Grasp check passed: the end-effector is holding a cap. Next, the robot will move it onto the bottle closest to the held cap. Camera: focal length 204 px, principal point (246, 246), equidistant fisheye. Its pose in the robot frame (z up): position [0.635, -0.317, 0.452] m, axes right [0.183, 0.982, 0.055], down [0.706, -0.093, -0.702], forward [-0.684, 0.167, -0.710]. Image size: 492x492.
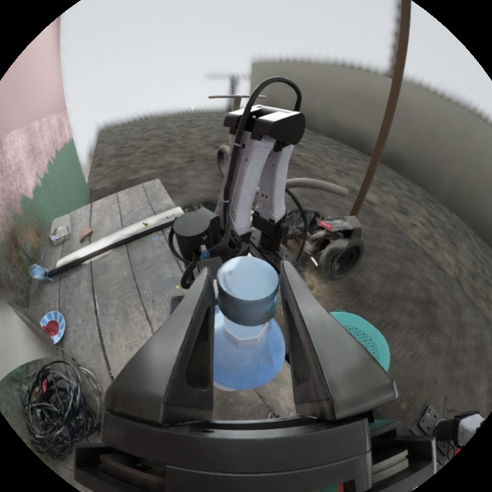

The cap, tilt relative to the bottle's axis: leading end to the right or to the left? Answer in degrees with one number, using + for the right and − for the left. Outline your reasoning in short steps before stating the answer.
Leading end at (248, 300)
20 mm back along its center line: (250, 276)
If it were straight, that would be at (250, 279)
The difference has a component of 0.5 px to the left
At about 2.09 px/mm, that's 0.5 / 2.09 = 0.2 mm
Its back end leans asin(0.2 / 20) = 1° that way, so its leading end points to the right
So: 1
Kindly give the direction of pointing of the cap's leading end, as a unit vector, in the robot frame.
[0.09, -0.02, -1.00]
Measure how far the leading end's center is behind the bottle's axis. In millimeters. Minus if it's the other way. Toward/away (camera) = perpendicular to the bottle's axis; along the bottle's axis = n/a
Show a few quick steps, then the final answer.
Leading end at (248, 300), bottle at (246, 319)
Gap along the axis ≈ 15.9 mm
Pushed straight on, it lands at (246, 312)
Its miss has a component of 6.4 px away from the viewer
Scale that way ≈ 1.45 px/mm
Offset = 6.4 / 1.45 = 4.4 mm
So: 4.4
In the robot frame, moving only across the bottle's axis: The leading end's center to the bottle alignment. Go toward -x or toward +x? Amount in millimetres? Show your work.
Move to the right ≈ 0.3 mm, along [0.30, 0.95, 0.00]
Move away from the viewer ≈ -4.4 mm, along [-0.95, 0.30, 0.00]
x: 0.3 × 0.3 + -4.4 × -0.95 = 4.3 mm
So: +x, 4.3 mm
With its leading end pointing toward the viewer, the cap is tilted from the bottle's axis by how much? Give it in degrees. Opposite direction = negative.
5
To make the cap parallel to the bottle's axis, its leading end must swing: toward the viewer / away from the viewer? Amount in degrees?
away, 5°
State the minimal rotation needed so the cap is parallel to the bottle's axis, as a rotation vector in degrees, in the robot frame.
[1, 5, 0]
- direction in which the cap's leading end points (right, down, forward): [-0.05, 0.77, 0.64]
